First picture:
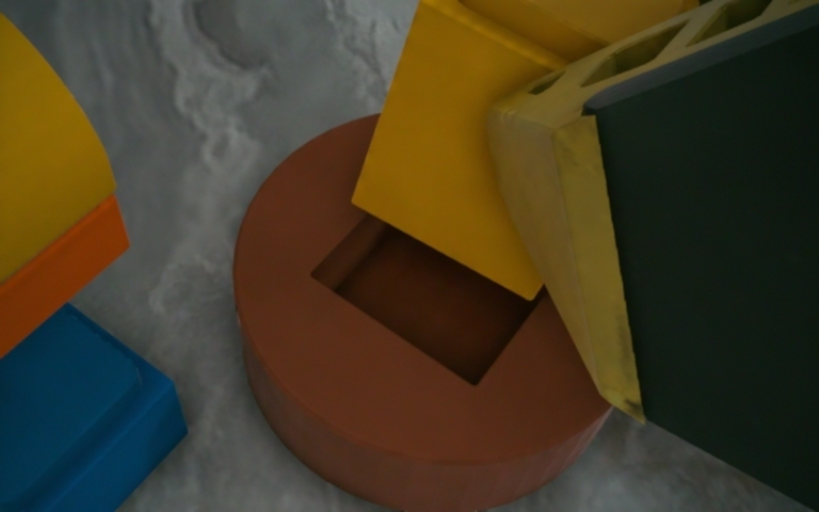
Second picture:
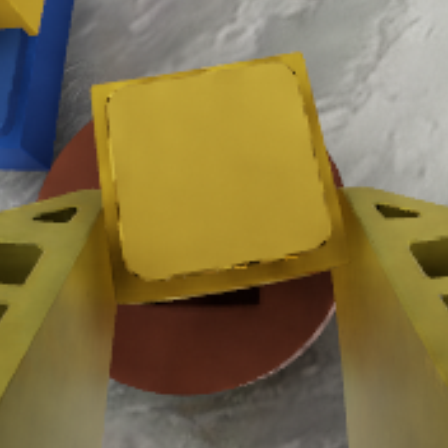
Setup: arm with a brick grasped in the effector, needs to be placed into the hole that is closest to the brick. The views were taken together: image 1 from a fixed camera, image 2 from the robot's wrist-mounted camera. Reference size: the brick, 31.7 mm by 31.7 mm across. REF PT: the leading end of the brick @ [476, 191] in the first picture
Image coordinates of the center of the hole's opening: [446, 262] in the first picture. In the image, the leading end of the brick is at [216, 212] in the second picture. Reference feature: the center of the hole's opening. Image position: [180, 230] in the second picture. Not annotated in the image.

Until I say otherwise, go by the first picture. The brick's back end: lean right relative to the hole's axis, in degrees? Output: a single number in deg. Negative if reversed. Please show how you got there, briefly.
Leading end at [476, 191]
30 mm back along its center line: [546, 49]
If it were straight, that would be at [509, 56]
The difference has a component of 35.3 px right
At about 7.26 px/mm, that's 35.3 / 7.26 = 4.9 mm
Its back end leans asin(4.9 / 30) = 9° that way, so its leading end points left
Answer: 9
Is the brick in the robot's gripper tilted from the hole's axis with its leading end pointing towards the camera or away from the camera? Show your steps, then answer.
Leading end at [476, 191]
30 mm back along its center line: [546, 49]
If it were straight, that would be at [509, 56]
The difference has a component of 18.3 px away from the camera
At about 4.98 px/mm, that's 18.3 / 4.98 = 3.7 mm
Its back end leans asin(3.7 / 30) = 7° that way, so its leading end points towards the camera
Answer: towards
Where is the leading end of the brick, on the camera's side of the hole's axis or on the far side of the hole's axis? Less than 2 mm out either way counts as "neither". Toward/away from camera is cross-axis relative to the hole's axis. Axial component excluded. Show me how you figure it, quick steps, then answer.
The first picture: leading end at [476, 191], hole at [446, 262]
The second picture: leading end at [216, 212], hole at [180, 230]
Let g be the gap along the axis, d the offset away from the first picture's camera, and s the offset to the right in the first picture
s ≈ 2.2 mm
In the first picture it looks 12.4 mm out along the axis: 0.56 g + 0.83 d - 0.01 s = 12.4
In the second picture it looks -7.3 mm across the axis (down is positive): -0.9 d + 0.43 s = -7.3
Solving: g = 8.6 mm, d = 9.2 mm
Answer: far side
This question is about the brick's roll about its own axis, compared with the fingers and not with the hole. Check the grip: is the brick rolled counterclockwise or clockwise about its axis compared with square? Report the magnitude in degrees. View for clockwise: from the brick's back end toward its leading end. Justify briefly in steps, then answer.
Across its leading end, its midline runs from [392, 145] to [562, 237]
Square in the fingers, that would run from [400, 137] to [556, 247]
So it's rolled about 10° counterclockwise
Answer: 10 degrees counterclockwise
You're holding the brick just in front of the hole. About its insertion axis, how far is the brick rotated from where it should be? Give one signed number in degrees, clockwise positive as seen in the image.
-10°
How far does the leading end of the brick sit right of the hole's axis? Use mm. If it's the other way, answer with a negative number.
2.2
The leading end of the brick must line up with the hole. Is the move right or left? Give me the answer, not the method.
left
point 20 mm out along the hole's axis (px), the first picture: [463, 187]
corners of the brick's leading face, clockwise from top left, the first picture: [430, 96], [588, 181], [531, 302], [349, 202]
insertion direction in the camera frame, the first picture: [-0.09, 0.56, 0.83]
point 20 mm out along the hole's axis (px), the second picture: [155, 207]
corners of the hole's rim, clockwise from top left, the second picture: [112, 160], [257, 153], [259, 305], [102, 303]
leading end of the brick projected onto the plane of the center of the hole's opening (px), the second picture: [224, 221]
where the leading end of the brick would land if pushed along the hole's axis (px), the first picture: [469, 222]
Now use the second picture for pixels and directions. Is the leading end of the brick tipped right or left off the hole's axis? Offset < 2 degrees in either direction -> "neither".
left
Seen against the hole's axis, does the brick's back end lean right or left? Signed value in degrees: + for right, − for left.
10
